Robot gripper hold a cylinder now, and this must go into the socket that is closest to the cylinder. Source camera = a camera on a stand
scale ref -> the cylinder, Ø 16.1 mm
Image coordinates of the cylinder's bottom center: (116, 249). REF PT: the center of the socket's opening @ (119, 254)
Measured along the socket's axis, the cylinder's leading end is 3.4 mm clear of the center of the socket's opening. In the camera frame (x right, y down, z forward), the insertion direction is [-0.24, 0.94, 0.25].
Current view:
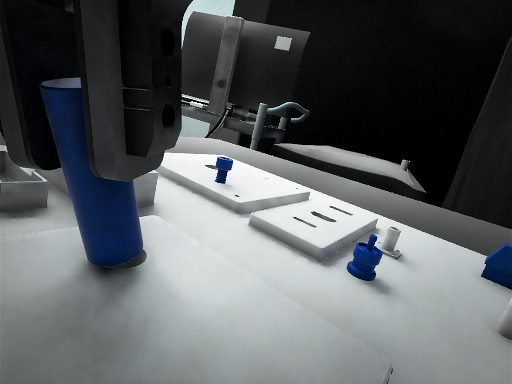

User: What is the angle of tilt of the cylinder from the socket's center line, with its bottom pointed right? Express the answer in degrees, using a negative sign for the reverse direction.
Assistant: 15.1

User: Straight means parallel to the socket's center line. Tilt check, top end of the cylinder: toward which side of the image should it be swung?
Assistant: Right

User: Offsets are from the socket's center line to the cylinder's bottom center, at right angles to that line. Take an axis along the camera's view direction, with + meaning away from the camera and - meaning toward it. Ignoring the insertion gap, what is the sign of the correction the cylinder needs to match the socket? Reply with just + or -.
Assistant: +

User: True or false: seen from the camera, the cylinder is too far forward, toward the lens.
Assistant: True

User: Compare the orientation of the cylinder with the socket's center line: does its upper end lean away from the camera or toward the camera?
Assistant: Toward

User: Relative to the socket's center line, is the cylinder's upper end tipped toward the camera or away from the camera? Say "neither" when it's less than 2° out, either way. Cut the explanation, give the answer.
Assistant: Toward

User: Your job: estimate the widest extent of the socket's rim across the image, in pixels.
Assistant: 57 px

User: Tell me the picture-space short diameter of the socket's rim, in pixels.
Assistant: 26 px

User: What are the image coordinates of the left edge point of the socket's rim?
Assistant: (89, 252)

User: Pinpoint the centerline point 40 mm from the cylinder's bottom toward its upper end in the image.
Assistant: (88, 121)

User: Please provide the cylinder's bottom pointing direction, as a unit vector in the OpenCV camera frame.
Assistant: [-0.04, 0.88, 0.47]

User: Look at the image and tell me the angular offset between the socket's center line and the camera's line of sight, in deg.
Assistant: 60.6°

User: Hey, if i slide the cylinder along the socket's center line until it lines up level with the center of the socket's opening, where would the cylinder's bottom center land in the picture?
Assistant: (114, 259)
